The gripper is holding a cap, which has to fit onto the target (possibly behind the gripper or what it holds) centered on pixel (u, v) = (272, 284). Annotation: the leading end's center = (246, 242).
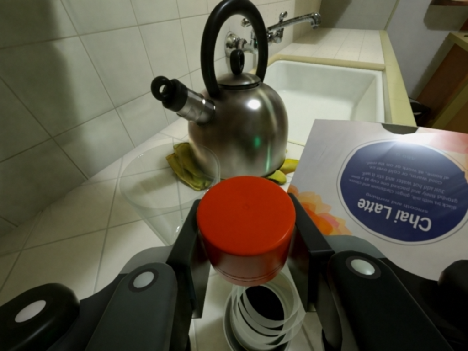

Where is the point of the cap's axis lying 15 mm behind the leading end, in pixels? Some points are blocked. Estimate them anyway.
(245, 220)
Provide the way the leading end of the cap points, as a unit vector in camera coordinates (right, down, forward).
[0.08, 0.75, 0.66]
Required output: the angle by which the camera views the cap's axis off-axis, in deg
28.5
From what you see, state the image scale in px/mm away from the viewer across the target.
2.9
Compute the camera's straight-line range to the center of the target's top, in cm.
8.0 cm
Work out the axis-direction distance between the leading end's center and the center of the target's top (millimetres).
6.0
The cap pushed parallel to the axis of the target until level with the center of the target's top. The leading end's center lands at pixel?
(246, 249)
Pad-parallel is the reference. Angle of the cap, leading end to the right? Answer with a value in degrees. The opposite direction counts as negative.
0.0
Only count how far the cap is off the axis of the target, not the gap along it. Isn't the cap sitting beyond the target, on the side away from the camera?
Yes
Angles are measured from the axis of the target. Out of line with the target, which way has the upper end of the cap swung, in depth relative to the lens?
Away from the lens
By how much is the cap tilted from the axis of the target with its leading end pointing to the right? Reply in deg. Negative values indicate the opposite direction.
4.4
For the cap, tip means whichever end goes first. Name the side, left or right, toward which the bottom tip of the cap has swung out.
right
